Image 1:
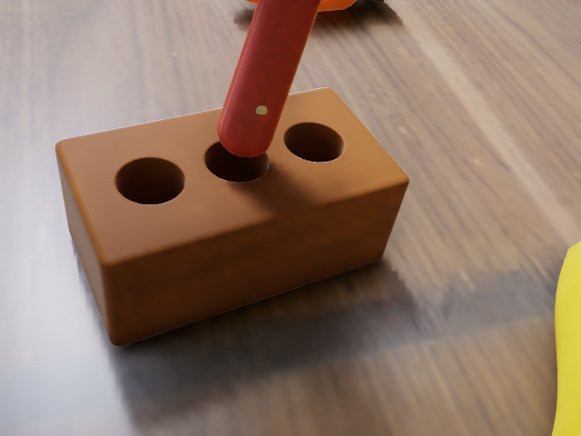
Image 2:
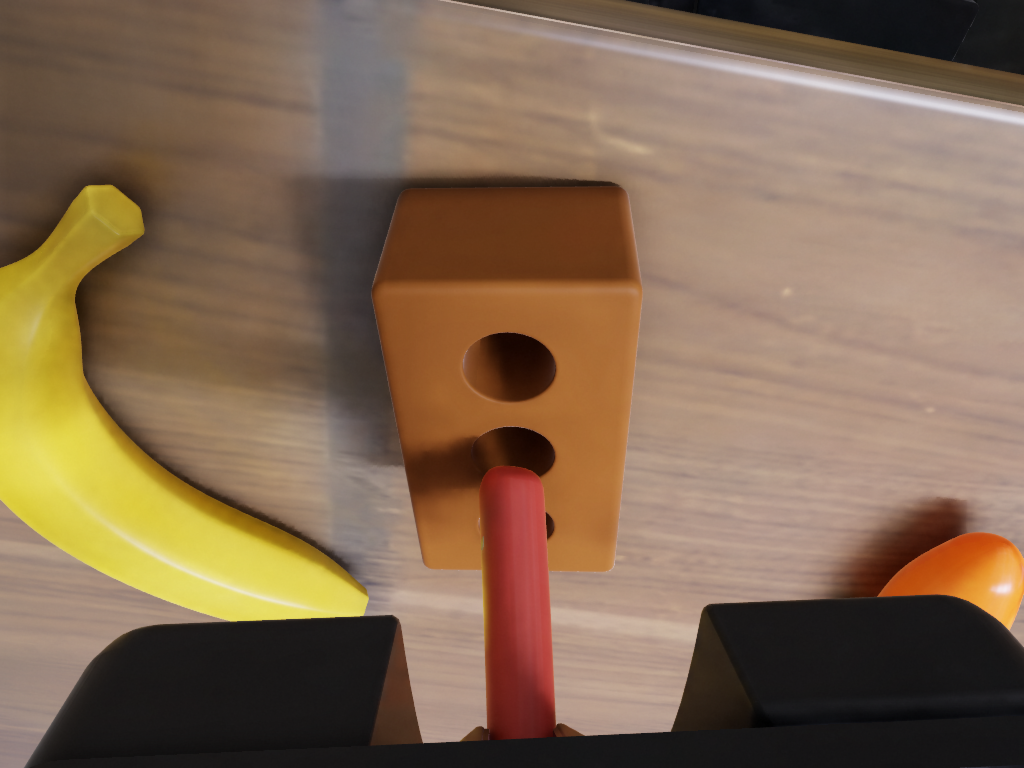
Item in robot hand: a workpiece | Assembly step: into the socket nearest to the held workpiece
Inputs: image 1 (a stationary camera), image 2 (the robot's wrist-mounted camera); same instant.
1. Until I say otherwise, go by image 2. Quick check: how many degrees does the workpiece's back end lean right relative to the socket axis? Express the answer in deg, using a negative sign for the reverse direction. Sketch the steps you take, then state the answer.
Leading end at (510, 471)
50 mm back along its center line: (501, 697)
If it were straight, that would be at (499, 674)
The difference has a component of 2.9 px right
At about 5.18 px/mm, that's 2.9 / 5.18 = 0.6 mm
Its back end leans asin(0.6 / 50) = 1° that way, so its leading end points left
Answer: 1
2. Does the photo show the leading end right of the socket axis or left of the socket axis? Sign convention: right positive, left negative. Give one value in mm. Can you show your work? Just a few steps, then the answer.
Leading end at (510, 471), socket at (512, 455)
Gap along the axis ≈ 4.8 mm
Pushed straight in, it lands at (511, 456)
Its miss has a component of 1.6 px left
Scale that way ≈ 4.17 px/mm
Offset = 1.6 / 4.17 = 0.4 mm
Answer: -0.4
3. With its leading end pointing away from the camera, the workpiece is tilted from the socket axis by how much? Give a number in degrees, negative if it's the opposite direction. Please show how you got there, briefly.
If it were straight, the workpiece would be seen about 49° from end-on
It's seen about 64° from end-on
Its back end leans 64 - 49 = 15° away from the camera, so its leading end points towards the camera
Answer: -15
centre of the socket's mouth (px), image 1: (237, 160)
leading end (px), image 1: (238, 149)
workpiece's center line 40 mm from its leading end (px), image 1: (283, 32)
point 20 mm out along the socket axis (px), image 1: (241, 108)
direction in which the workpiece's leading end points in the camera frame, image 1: [-0.35, 0.72, 0.60]
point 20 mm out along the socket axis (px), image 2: (509, 523)
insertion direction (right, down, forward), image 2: [0.04, -0.67, 0.74]
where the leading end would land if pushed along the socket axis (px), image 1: (237, 160)
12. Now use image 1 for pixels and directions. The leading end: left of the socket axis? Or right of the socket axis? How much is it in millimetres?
right, 0.2 mm
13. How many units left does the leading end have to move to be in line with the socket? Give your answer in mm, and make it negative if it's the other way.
0.2
